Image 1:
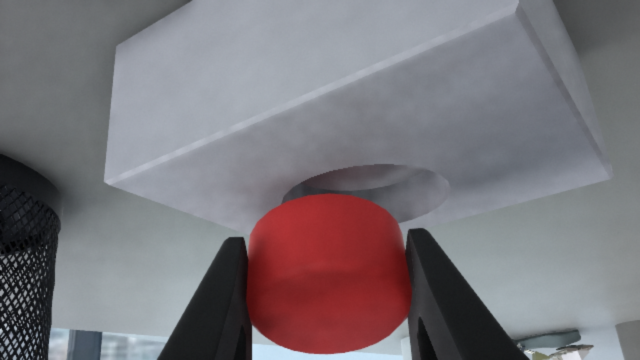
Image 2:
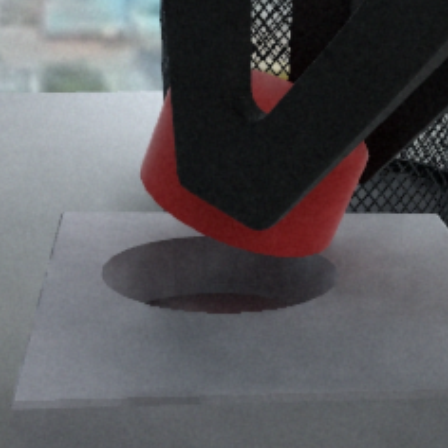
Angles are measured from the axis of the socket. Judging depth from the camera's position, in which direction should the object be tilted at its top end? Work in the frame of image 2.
Away from the camera's position
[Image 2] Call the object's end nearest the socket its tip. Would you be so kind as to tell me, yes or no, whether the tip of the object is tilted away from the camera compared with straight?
Yes
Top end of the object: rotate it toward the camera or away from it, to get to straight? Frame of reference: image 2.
Away
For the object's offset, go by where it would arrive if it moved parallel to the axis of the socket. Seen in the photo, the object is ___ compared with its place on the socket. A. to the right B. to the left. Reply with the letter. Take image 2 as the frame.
A
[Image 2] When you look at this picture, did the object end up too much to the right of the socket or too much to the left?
right
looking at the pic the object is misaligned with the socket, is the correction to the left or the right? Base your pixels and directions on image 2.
to the left
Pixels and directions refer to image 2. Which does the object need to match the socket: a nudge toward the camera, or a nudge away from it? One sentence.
It needs a nudge toward the camera.
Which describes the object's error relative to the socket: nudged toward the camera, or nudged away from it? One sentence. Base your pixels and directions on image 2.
It's nudged away from the camera.
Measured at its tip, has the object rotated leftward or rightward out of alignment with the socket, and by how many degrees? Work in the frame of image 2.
Leftward, 18.3°
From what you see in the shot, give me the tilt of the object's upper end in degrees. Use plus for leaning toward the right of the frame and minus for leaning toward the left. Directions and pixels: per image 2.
18.3°
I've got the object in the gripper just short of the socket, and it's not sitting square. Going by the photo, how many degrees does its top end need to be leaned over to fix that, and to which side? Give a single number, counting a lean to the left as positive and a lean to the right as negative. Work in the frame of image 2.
18.3°
